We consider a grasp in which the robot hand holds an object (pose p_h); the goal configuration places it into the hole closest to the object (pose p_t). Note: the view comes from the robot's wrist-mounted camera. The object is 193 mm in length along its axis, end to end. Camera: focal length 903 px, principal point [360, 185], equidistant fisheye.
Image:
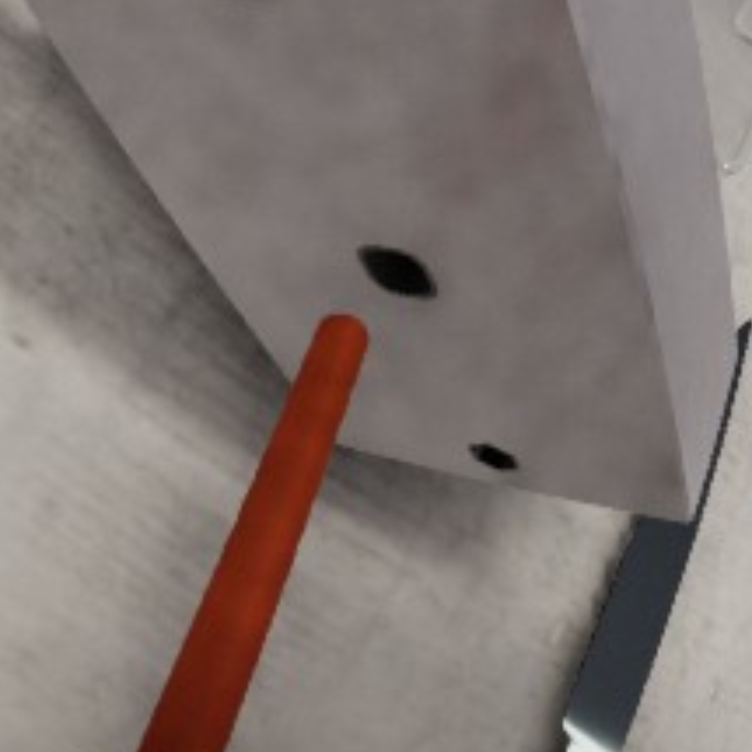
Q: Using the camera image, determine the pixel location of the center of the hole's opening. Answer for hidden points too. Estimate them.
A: [397, 273]
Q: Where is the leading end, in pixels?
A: [347, 323]
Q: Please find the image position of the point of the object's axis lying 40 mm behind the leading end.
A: [199, 707]
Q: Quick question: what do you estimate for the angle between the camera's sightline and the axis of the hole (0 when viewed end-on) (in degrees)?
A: 59.5°
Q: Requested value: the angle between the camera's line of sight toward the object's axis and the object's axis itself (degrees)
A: 60.2°
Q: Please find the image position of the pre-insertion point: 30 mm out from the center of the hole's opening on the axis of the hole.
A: [265, 513]
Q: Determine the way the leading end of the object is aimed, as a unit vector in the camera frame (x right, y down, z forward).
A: [0.30, -0.73, 0.62]
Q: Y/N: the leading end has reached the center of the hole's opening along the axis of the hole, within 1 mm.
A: No
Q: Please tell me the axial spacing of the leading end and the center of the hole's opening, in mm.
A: 9.7 mm
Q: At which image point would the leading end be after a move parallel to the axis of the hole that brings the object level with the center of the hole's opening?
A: [387, 251]
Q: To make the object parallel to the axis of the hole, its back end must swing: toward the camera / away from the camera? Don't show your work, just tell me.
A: Away
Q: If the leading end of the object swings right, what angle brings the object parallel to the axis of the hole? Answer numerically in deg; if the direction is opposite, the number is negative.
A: +7.3
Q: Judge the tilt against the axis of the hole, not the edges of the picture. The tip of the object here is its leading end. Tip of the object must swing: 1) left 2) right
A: 2
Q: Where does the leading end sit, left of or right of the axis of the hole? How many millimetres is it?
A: Left, 2.0 mm
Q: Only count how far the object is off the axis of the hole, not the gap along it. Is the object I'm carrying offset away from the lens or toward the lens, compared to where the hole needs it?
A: It's offset toward the lens.
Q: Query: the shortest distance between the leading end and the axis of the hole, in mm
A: 3.6 mm
